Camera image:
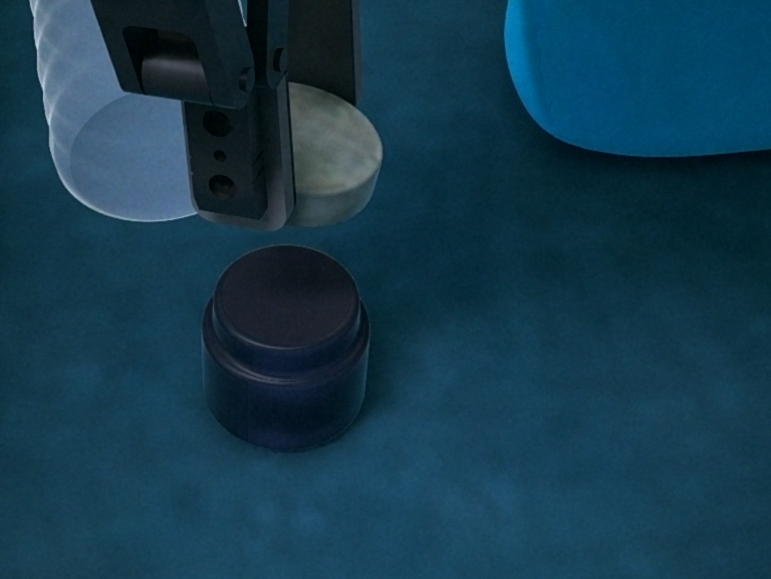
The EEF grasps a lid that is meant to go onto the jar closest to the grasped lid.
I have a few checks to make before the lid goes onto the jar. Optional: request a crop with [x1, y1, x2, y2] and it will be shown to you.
[60, 10, 510, 460]
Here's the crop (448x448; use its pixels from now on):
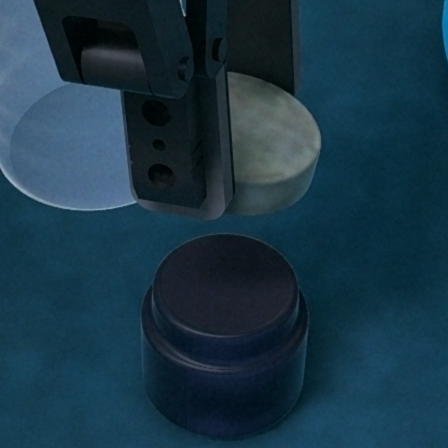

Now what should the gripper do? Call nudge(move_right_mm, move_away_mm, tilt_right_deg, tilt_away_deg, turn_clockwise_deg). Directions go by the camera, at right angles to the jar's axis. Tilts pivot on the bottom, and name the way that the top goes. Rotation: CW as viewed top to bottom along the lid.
nudge(0.8, -8.5, -10, -6, 0)

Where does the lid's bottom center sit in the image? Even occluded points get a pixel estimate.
(226, 159)

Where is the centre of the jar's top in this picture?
(225, 283)

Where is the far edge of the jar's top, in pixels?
(227, 230)

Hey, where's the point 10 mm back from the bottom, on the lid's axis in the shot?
(234, 125)

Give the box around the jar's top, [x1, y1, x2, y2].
[153, 230, 298, 338]

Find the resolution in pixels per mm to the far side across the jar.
3.1

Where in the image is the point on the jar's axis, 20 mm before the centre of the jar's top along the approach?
(227, 224)

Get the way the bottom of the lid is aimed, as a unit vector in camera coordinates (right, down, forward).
[-0.22, 0.73, 0.65]

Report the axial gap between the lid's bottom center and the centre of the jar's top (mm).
32.6

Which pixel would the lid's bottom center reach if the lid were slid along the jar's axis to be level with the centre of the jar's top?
(223, 256)

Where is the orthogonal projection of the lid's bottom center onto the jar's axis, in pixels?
(228, 186)
